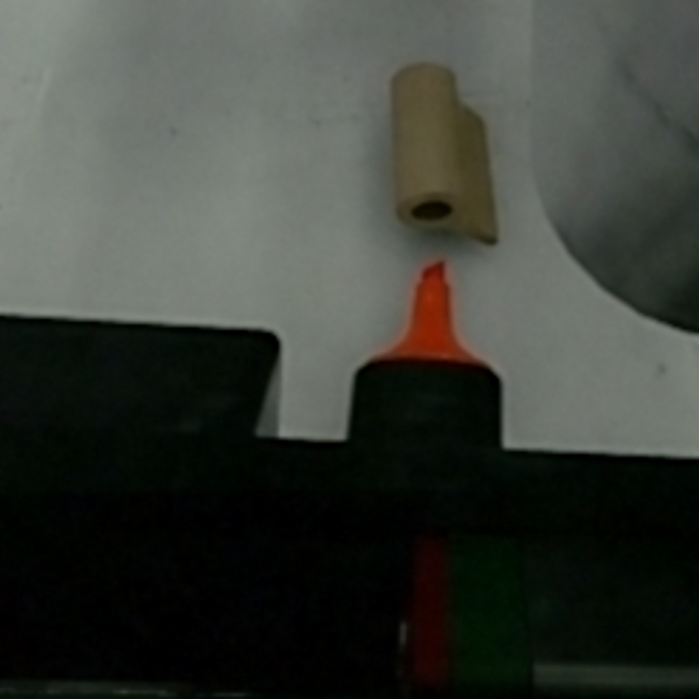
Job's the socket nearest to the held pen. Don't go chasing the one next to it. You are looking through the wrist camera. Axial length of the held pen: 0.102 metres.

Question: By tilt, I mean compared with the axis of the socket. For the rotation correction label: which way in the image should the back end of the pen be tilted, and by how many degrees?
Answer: Right, 5.6°
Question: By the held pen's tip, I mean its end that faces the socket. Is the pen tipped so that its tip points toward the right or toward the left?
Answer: Its tip points toward the right.
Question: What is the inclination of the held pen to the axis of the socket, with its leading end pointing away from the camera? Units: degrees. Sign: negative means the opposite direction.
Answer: 13.5
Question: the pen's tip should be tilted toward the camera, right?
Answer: yes
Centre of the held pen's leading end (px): (435, 262)
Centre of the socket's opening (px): (432, 211)
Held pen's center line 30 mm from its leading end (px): (428, 397)
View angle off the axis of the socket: 61.0 degrees
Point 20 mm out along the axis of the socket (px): (438, 299)
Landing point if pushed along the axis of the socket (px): (431, 207)
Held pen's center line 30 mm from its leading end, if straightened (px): (445, 414)
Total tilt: 14.6 degrees
